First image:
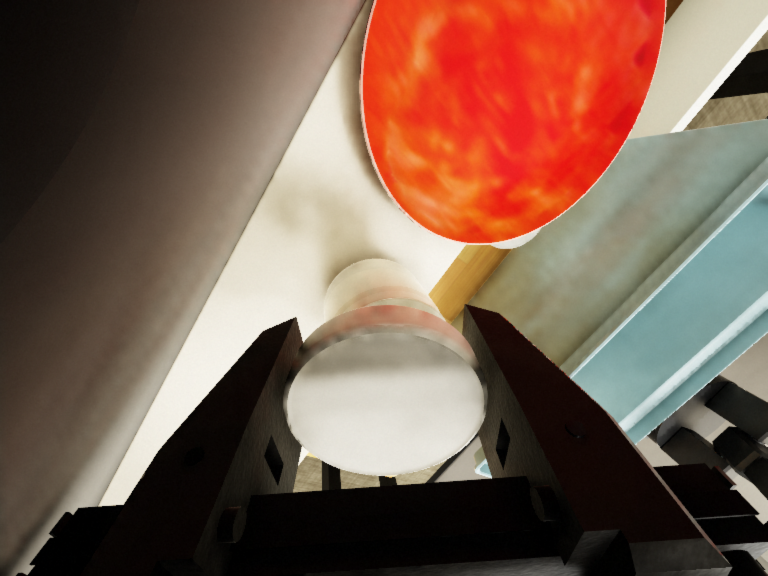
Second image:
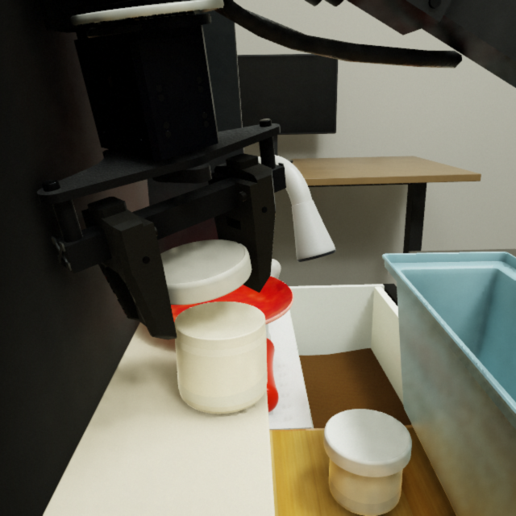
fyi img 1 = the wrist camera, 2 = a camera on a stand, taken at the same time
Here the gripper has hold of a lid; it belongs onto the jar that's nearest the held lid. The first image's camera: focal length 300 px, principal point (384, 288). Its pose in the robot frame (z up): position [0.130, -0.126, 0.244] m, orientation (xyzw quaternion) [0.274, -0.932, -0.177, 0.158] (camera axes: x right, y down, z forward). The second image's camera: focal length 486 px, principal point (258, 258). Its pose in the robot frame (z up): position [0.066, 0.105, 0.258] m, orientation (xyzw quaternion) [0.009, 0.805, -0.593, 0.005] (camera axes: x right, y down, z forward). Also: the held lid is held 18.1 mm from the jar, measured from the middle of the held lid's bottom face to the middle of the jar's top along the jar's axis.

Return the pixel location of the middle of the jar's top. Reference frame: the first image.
(391, 354)

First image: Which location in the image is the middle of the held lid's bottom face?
(385, 384)

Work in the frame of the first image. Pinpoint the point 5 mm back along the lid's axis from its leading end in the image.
(385, 400)

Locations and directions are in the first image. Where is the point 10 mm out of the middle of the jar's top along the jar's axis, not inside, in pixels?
(399, 376)

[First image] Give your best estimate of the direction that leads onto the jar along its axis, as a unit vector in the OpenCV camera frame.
[-0.20, -0.42, 0.89]

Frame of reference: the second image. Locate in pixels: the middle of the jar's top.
(220, 318)

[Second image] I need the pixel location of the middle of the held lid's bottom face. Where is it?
(199, 278)

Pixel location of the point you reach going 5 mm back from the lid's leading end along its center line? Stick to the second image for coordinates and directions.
(197, 267)

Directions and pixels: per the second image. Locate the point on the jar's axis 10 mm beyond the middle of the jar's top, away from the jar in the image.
(219, 296)

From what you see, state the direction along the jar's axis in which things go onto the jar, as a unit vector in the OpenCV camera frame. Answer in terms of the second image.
[0.02, 0.95, 0.30]

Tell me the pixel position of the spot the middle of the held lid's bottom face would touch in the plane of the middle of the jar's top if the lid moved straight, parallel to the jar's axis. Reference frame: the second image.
(201, 317)

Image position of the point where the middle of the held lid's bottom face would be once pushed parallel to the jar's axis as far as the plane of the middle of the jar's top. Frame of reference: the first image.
(372, 341)

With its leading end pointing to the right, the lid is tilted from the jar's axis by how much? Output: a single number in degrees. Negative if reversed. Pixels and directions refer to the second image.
9

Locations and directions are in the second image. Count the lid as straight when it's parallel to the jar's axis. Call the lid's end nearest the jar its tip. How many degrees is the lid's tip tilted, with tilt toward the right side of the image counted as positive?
9°

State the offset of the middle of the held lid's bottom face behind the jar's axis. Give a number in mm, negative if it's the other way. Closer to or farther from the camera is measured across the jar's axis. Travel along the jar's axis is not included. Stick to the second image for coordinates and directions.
2

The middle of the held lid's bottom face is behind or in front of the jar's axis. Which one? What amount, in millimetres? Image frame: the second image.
behind, 2 mm

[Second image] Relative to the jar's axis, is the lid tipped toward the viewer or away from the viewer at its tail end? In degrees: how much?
toward, 6°

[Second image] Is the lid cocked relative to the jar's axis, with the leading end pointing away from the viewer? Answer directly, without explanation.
yes
